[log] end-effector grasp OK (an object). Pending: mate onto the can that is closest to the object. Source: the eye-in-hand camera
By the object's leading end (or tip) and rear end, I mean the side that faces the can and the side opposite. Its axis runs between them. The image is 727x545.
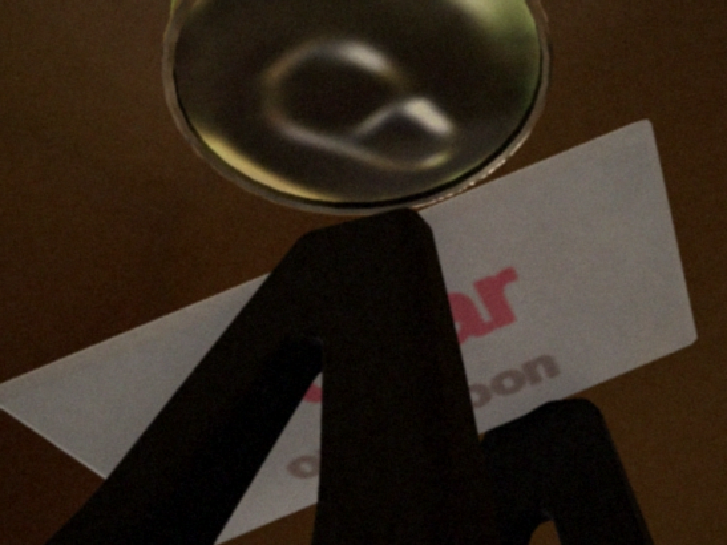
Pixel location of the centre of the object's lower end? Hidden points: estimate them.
(381, 352)
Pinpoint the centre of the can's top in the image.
(362, 94)
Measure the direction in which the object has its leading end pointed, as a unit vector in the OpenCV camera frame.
[-0.25, -0.70, 0.67]
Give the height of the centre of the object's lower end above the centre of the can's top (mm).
43.8 mm
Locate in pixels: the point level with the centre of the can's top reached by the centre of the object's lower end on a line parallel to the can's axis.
(360, 96)
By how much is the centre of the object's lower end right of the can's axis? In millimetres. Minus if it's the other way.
-0.3
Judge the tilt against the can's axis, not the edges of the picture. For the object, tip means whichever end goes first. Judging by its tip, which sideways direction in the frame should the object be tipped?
Right
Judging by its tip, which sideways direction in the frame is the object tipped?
Left
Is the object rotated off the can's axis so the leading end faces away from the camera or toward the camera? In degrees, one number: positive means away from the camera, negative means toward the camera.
12
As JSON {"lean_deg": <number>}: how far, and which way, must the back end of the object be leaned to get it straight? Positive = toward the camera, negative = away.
{"lean_deg": -12}
